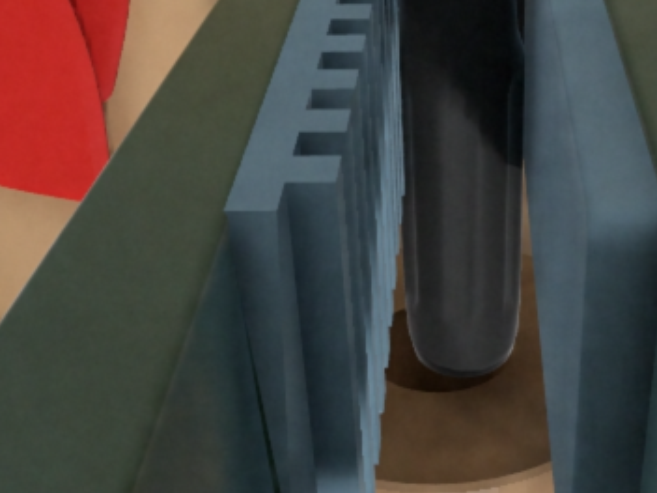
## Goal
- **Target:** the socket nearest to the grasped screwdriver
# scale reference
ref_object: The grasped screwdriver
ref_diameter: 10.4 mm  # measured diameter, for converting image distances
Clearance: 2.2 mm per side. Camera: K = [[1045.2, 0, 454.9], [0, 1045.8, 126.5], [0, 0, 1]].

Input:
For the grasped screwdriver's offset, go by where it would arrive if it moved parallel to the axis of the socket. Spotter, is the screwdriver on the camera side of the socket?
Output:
Yes
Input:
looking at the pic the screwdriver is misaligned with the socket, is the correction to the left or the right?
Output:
to the left
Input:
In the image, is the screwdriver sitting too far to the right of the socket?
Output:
Yes
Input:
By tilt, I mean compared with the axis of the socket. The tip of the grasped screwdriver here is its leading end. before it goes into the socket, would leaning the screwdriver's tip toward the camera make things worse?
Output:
no
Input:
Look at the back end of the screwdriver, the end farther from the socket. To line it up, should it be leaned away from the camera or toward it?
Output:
Away
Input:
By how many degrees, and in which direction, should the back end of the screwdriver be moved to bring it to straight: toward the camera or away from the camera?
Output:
7°, away from the camera
